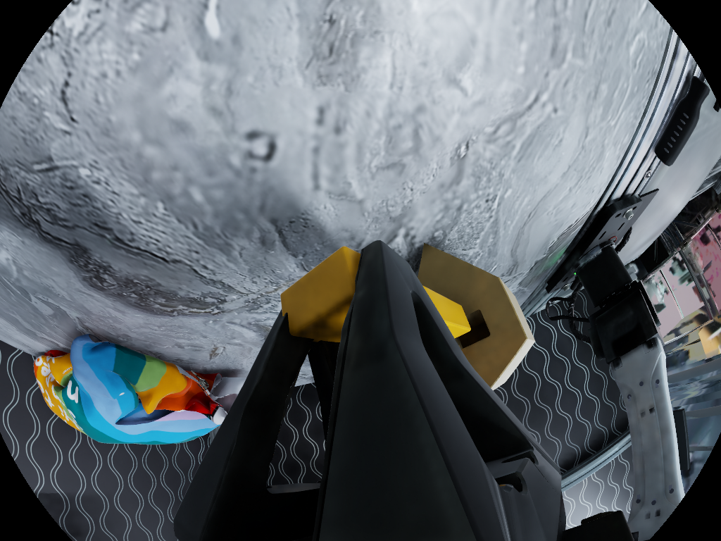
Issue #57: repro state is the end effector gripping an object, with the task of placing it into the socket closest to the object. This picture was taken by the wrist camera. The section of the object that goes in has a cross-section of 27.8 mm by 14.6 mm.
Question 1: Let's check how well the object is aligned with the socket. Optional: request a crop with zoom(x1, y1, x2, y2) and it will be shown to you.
zoom(270, 210, 560, 500)
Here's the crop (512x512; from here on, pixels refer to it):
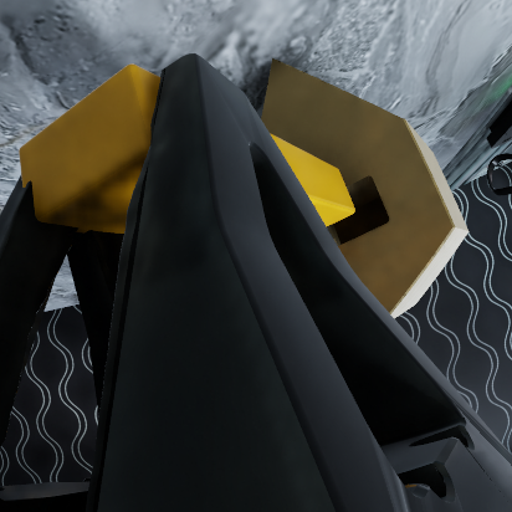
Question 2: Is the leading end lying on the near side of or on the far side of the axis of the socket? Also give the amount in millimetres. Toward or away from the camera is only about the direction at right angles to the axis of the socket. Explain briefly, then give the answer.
Leading end at (306, 210), socket at (339, 218)
Gap along the axis ≈ 11.9 mm
Pushed straight in, it lands at (321, 212)
Its miss has a component of 19.0 px to the far side
Scale that way ≈ 2.95 px/mm
Offset = 19.0 / 2.95 = 6.4 mm
=> 6.4 mm to the far side
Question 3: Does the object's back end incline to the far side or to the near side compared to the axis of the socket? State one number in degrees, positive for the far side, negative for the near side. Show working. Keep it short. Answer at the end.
If it were straight, the object would be seen about 23° from end-on
It's seen about 23° from end-on
Its back end leans 23 - 23 = 0°
=> 0
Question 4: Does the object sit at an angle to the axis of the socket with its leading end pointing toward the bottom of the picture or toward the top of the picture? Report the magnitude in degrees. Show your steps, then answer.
Leading end at (306, 210)
50 mm back along its center line: (215, 187)
If it were straight, that would be at (212, 191)
The difference has a component of 4.6 px toward the top of the picture
At about 4.84 px/mm, that's 4.6 / 4.84 = 1.0 mm
Its back end leans asin(1.0 / 50) = 1° that way, so its leading end points toward the bottom of the picture
=> 1° down
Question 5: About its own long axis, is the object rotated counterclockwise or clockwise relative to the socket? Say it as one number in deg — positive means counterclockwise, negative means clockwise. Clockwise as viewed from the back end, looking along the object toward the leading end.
0
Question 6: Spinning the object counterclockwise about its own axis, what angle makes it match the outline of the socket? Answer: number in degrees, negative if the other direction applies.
0
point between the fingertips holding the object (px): (128, 137)
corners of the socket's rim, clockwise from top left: (292, 214), (370, 174), (390, 221), (308, 259)
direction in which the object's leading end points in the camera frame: [0.63, 0.27, 0.73]
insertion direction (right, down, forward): [0.64, 0.25, 0.72]
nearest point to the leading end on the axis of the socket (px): (326, 215)
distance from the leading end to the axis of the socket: 6.5 mm
